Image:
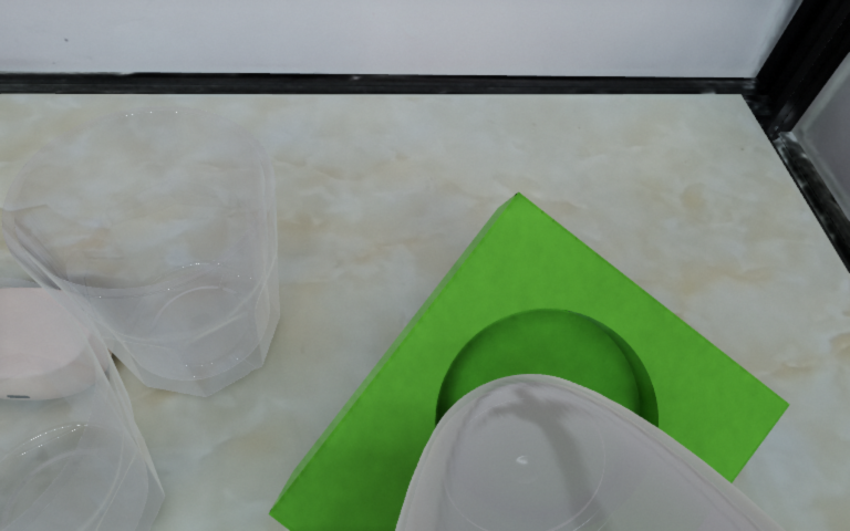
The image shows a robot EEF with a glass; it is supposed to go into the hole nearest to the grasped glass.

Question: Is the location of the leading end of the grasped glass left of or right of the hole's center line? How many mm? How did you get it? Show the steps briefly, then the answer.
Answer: Leading end at (523, 464), hole at (547, 421)
Gap along the axis ≈ 8.8 mm
Pushed straight in, it lands at (516, 453)
Its miss has a component of 30.9 px left
Scale that way ≈ 3.9 px/mm
Offset = 30.9 / 3.9 = 7.9 mm
Answer: left, 7.9 mm
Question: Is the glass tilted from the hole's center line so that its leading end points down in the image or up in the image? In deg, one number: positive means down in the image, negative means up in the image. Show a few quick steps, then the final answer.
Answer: Leading end at (523, 464)
20 mm back along its center line: (543, 518)
If it were straight, that would be at (542, 492)
The difference has a component of 27.4 px down in the image
At about 4.83 px/mm, that's 27.4 / 4.83 = 5.7 mm
Its tail end leans asin(5.7 / 20) = 17° that way, so its leading end points up in the image
Answer: -17
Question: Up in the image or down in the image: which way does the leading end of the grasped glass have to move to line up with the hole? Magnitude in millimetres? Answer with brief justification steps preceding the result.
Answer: Leading end at (523, 464), hole at (547, 421)
Gap along the axis ≈ 8.8 mm
Pushed straight in, it lands at (516, 453)
Its miss has a component of 32.5 px down in the image
Scale that way ≈ 3.95 px/mm
Offset = 32.5 / 3.95 = 8.2 mm
Answer: up, 8.2 mm
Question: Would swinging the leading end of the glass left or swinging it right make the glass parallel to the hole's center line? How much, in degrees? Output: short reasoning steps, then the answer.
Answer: Leading end at (523, 464)
20 mm back along its center line: (543, 518)
If it were straight, that would be at (542, 492)
The difference has a component of 1.9 px right
At about 4.76 px/mm, that's 1.9 / 4.76 = 0.4 mm
Its tail end leans asin(0.4 / 20) = 1° that way, so its leading end points left
Answer: right, 1°
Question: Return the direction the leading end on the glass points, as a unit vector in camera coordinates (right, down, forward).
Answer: [-0.05, -0.26, 0.96]
